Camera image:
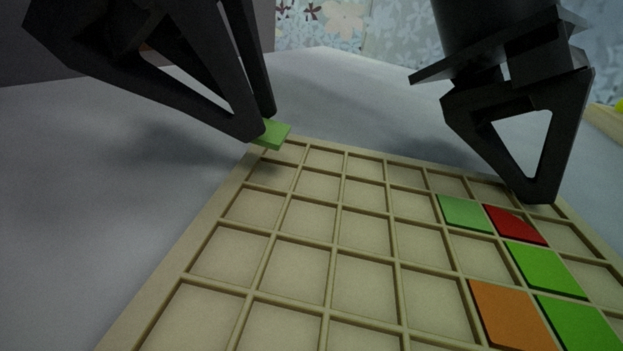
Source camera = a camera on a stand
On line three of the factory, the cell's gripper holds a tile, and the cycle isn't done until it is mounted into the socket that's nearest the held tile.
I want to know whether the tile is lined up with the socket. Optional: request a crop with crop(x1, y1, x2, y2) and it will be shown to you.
crop(200, 110, 310, 220)
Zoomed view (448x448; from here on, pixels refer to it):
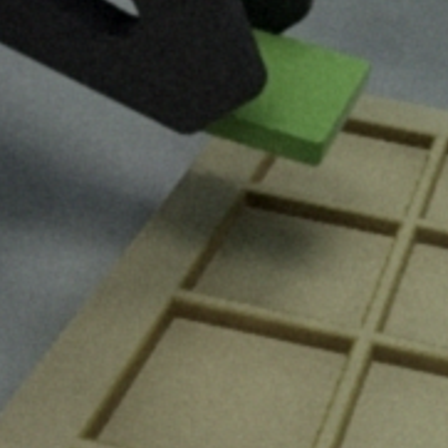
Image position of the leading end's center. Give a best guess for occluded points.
(259, 97)
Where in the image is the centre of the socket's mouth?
(298, 252)
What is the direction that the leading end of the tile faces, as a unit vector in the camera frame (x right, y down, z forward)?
[-0.23, 0.76, 0.60]
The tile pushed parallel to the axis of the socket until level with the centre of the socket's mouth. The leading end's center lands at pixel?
(256, 236)
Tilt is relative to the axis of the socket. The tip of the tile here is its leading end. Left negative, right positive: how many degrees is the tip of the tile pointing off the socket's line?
-5.5°
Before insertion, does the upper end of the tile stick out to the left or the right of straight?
right
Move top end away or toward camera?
away
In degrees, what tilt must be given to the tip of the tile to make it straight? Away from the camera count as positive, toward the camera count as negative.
-2.0°
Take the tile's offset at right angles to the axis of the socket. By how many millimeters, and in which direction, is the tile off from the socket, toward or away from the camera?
3.9 mm away from the camera
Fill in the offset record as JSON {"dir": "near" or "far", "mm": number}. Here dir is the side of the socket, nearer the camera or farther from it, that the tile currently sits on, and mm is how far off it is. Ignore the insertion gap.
{"dir": "far", "mm": 3.9}
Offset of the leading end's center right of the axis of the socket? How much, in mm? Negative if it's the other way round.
-6.3
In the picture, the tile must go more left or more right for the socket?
More right
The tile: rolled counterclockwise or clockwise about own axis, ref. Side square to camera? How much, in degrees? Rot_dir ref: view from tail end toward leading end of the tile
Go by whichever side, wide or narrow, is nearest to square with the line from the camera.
clockwise, 16.2°
